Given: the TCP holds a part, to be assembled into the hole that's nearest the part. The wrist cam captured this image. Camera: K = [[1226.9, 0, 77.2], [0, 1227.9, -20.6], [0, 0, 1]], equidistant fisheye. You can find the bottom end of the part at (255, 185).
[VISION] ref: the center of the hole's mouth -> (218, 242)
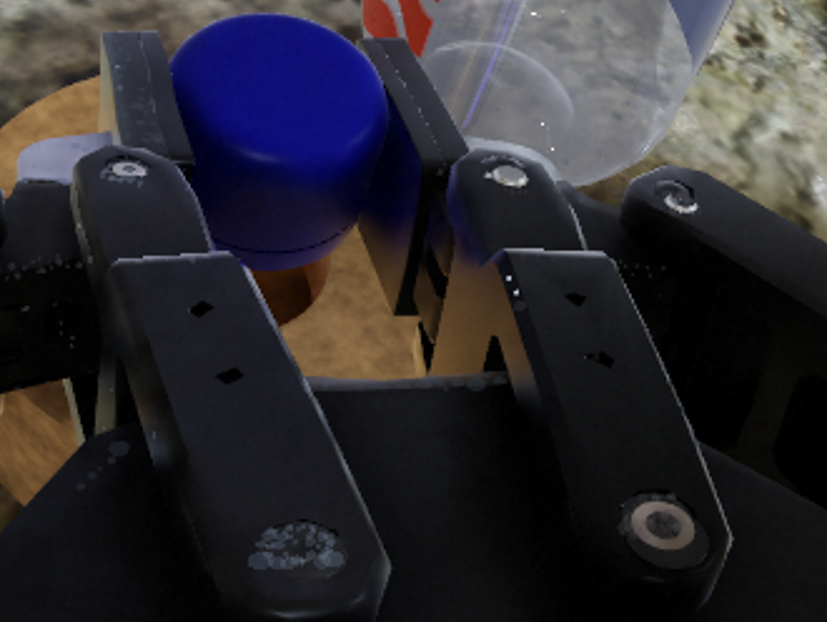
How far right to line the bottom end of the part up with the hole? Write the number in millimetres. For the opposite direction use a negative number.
-3.0
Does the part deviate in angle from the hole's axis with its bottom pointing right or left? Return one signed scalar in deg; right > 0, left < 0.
1
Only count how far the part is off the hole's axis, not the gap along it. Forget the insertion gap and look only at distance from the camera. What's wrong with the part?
Too close to the camera.
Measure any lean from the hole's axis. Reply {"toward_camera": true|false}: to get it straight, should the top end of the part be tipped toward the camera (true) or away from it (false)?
{"toward_camera": false}
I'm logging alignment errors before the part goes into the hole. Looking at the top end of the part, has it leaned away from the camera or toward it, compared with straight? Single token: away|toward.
toward
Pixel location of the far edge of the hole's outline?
(240, 164)
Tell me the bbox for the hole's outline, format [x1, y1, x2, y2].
[104, 159, 330, 334]
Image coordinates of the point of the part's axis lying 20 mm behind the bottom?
(280, 81)
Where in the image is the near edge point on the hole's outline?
(193, 330)
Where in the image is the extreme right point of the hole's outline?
(329, 271)
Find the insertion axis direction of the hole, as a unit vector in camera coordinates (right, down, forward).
[-0.09, 0.78, 0.61]
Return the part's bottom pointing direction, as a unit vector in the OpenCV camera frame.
[-0.06, 0.76, 0.65]
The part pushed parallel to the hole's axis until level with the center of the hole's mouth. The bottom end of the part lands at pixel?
(231, 268)
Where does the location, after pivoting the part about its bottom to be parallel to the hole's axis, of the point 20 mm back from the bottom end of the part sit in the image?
(285, 77)
